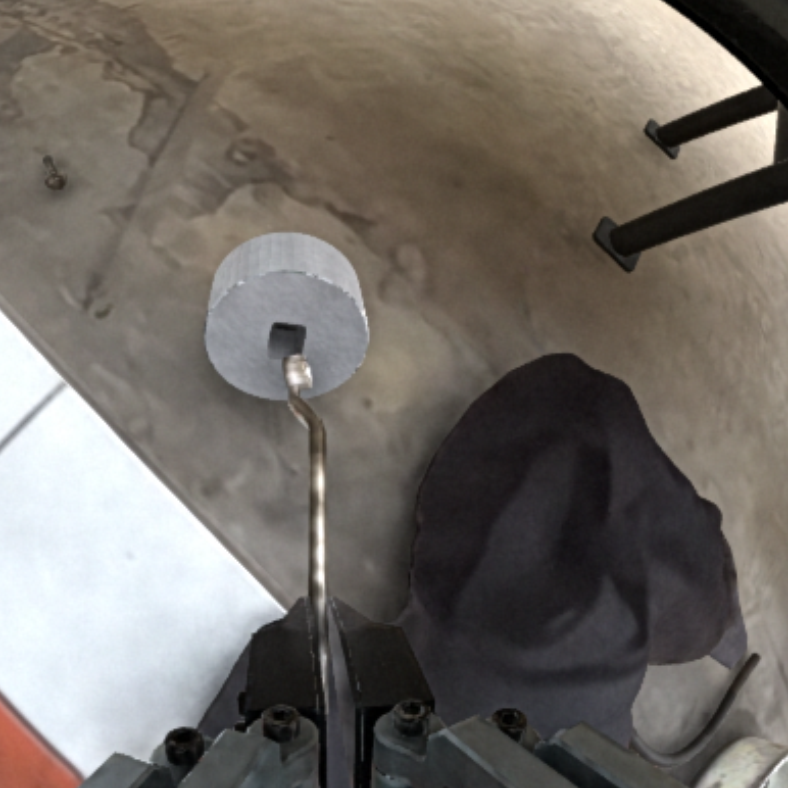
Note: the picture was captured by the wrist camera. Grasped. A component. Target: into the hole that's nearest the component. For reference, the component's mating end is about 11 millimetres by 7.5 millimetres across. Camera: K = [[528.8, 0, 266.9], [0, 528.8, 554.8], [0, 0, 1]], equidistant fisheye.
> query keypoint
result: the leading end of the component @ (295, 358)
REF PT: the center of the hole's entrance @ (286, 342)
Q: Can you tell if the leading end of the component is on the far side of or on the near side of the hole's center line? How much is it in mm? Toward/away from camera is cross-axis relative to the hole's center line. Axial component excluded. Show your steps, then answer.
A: Leading end at (295, 358), hole at (286, 342)
Gap along the axis ≈ 8.7 mm
Pushed straight in, it lands at (295, 341)
Its miss has a component of 0.6 px to the near side
Scale that way ≈ 2.45 px/mm
Offset = 0.6 / 2.45 = 0.2 mm
Answer: Near side, 0.2 mm
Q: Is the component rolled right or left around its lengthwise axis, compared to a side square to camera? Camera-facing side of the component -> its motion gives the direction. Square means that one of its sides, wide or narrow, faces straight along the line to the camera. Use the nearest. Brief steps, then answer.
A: Across its leading end, its midline runs from (285, 359) to (306, 356)
Square to the camera, that would run from (284, 358) to (307, 358)
So it's rolled about 13° left
Answer: Left
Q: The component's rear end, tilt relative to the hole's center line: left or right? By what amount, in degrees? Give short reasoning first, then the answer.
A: Leading end at (295, 358)
50 mm back along its center line: (298, 510)
If it were straight, that would be at (298, 484)
The difference has a component of 0.0 px left
At about 3.87 px/mm, that's 0.0 / 3.87 = 0.0 mm
Its rear end leans asin(0.0 / 50) = 0° that way
Answer: 0°
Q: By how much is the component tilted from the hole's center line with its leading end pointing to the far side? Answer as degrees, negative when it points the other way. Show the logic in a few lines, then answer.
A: If it were straight, the component would be seen about 38° from end-on
It's seen about 54° from end-on
Its rear end leans 54 - 38 = 16° to the far side, so its leading end points to the near side
Answer: -16
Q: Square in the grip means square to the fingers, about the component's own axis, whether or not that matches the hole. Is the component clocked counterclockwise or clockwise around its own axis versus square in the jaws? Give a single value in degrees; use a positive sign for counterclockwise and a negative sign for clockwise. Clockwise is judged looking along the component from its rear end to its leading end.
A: 13
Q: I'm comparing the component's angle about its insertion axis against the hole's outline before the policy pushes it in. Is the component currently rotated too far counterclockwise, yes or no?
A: Yes.
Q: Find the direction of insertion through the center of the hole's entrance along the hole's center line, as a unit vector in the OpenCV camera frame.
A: [0.02, -0.86, 0.50]
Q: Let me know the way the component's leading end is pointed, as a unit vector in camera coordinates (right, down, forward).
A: [0.01, -0.97, 0.25]
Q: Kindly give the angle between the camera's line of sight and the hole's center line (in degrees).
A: 37°
